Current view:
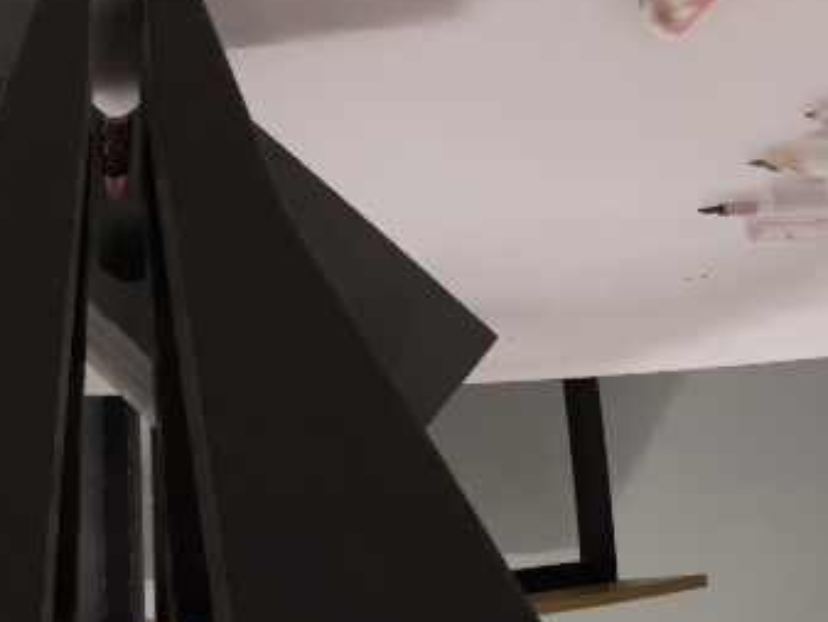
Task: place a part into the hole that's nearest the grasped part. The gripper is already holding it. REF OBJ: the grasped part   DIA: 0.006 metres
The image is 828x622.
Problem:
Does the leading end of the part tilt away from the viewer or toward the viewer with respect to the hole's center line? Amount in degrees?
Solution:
Toward, 7 degrees
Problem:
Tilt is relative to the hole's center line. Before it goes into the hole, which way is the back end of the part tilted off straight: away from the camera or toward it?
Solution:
The back end is tilted 7° away from the camera.
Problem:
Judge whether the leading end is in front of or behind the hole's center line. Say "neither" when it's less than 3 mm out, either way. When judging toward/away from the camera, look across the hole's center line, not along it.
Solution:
neither
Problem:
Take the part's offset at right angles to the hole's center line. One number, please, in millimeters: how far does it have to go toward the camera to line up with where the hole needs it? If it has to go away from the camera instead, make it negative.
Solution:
+1.9 mm
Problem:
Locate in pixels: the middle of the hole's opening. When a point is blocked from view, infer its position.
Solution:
(131, 244)
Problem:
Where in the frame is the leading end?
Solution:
(114, 197)
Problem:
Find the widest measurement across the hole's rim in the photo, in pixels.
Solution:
76 px
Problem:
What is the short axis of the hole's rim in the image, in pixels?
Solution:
72 px
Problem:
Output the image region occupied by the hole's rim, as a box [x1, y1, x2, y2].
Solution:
[93, 209, 169, 281]
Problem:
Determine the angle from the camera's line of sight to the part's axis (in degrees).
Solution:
29 degrees
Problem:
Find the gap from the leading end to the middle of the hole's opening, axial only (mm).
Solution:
12.1 mm
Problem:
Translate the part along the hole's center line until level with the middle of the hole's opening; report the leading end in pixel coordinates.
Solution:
(113, 230)
